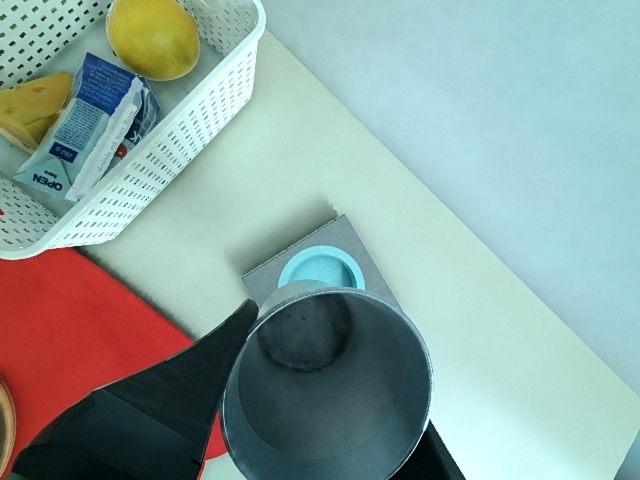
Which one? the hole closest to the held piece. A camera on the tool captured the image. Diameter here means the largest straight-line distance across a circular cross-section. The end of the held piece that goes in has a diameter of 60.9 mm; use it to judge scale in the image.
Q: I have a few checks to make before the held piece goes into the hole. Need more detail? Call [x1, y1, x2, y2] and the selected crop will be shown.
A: [110, 220, 370, 480]
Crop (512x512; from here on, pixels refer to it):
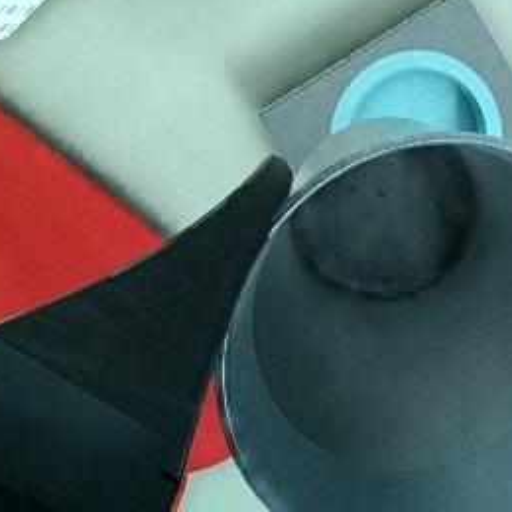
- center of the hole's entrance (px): [418, 138]
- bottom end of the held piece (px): [384, 208]
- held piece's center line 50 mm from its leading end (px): [413, 278]
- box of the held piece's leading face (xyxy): [292, 119, 471, 298]
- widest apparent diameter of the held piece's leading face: 184 px
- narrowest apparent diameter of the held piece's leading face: 173 px
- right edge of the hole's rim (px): [486, 136]
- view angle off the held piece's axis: 20°
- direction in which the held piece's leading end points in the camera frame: [-0.18, -0.02, 0.98]
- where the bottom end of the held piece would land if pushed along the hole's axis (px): [358, 164]
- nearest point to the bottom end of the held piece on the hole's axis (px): [468, 171]
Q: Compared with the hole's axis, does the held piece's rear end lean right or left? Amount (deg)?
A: left, 1°
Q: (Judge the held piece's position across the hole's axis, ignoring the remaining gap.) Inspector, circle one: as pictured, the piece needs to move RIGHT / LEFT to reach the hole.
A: Right
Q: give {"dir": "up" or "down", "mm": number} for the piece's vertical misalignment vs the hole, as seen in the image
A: {"dir": "down", "mm": 10.7}
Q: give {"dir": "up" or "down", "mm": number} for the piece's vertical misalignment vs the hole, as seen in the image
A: {"dir": "down", "mm": 10.7}
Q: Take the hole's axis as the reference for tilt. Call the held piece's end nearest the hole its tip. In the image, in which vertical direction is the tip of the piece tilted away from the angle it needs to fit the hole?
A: Up
